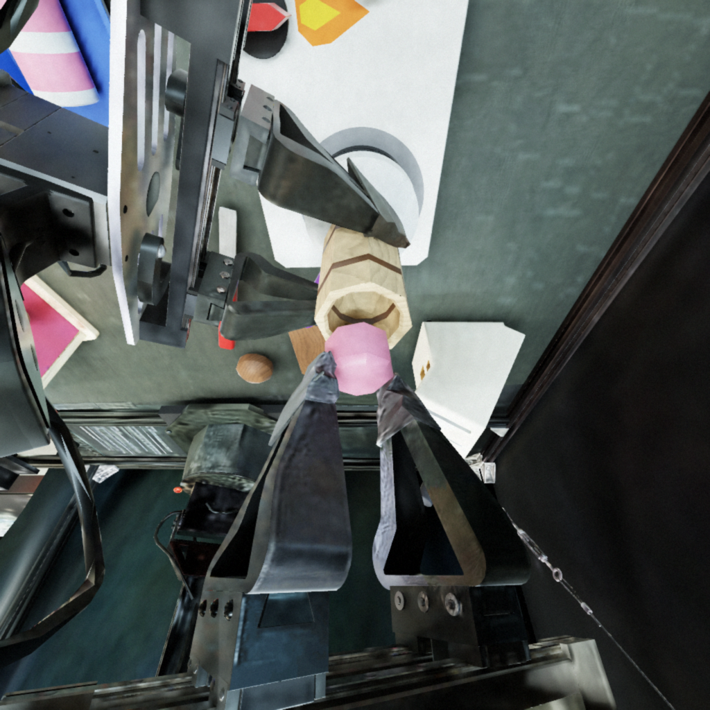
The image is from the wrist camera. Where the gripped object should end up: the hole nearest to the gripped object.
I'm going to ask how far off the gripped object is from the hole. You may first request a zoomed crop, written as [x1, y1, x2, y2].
[280, 260, 450, 430]
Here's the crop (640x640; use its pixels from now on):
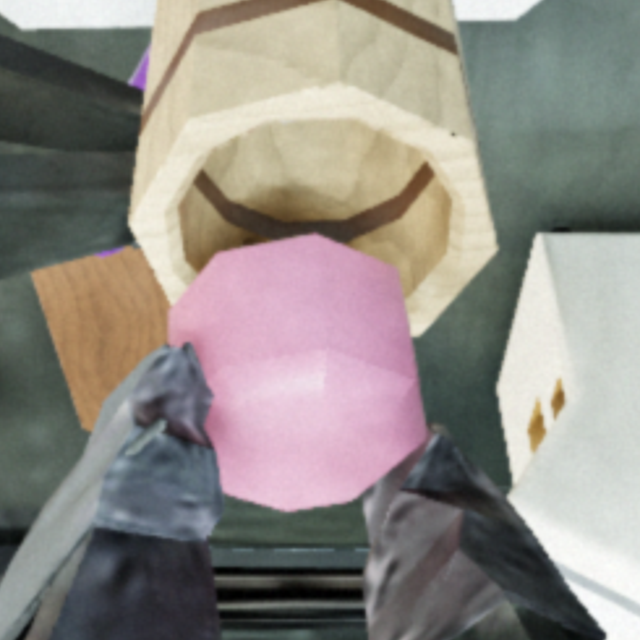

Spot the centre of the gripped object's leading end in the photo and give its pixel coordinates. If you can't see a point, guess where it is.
[289, 291]

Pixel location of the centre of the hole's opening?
[316, 236]

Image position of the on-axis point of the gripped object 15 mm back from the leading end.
[297, 390]

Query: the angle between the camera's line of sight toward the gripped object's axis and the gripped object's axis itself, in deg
49 degrees

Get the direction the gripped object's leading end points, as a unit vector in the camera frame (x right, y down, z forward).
[-0.06, -0.79, 0.62]

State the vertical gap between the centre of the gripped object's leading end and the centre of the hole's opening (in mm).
5.9 mm

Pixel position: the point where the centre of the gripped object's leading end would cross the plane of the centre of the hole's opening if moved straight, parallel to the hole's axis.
[289, 257]

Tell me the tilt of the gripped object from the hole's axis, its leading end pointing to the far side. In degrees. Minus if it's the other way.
-4

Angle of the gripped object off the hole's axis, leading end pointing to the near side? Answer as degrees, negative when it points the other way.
4

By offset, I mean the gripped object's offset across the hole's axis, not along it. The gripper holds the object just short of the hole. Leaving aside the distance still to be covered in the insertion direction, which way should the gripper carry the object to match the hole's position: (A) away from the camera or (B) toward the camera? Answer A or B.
B

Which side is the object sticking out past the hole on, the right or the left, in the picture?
left

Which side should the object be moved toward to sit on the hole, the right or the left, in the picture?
right
